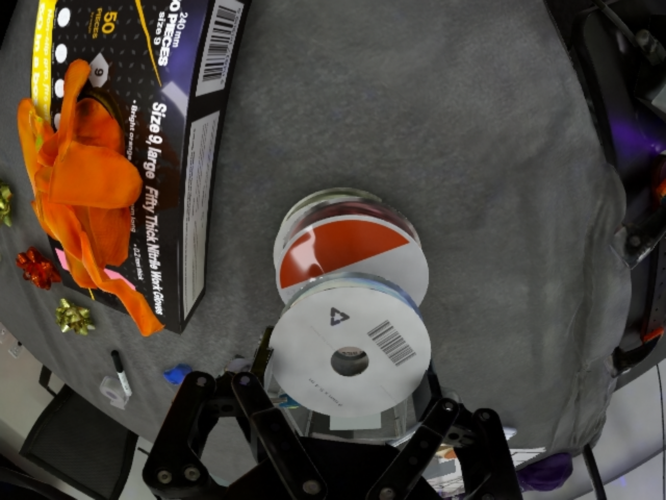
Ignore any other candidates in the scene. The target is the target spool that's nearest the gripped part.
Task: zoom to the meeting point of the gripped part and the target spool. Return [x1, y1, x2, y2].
[240, 220, 510, 490]
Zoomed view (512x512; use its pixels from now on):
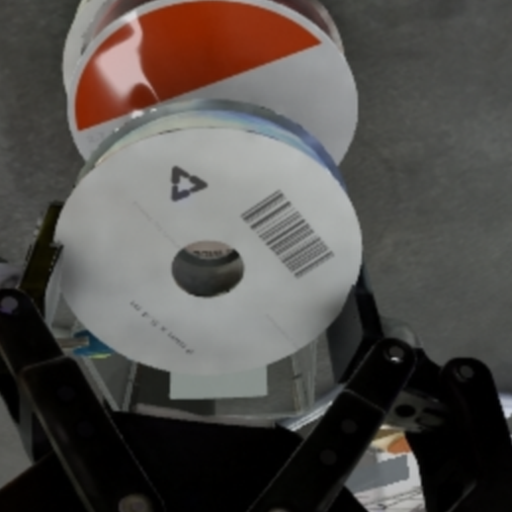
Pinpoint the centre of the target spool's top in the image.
(212, 124)
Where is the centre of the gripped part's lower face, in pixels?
(209, 230)
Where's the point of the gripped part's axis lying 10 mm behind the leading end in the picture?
(209, 249)
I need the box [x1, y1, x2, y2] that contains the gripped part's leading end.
[69, 98, 348, 332]
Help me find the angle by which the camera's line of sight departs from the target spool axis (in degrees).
40
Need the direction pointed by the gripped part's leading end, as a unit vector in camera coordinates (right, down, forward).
[0.04, -0.29, 0.96]
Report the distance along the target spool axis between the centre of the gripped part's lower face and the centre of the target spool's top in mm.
40.8 mm
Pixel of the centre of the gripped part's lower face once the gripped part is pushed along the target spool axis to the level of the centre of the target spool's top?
(211, 139)
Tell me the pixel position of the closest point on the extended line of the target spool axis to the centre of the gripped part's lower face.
(210, 216)
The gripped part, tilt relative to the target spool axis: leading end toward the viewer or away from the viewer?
away
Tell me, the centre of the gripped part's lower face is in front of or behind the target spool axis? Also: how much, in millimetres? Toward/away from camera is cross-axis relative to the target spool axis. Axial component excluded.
6.3 mm behind
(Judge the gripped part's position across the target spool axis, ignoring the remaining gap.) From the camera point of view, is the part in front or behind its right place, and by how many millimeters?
Behind, 6.3 mm
